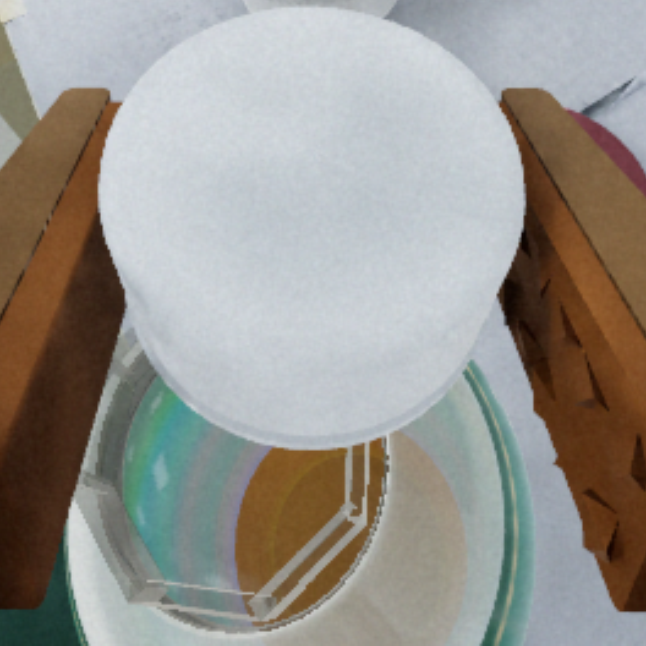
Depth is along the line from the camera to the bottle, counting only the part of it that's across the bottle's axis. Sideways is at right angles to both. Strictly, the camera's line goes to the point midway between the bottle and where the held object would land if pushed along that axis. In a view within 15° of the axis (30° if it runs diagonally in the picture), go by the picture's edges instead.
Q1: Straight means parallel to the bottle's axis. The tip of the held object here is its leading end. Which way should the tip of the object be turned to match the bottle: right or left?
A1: Right
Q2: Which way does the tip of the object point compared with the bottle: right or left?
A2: Left
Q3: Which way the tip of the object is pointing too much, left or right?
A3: It points too much to the left.
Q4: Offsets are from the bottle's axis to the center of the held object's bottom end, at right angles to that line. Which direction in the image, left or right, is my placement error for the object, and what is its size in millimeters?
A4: Right, 13.1 mm
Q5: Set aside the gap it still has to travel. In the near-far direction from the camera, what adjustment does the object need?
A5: Move it nearer the camera.
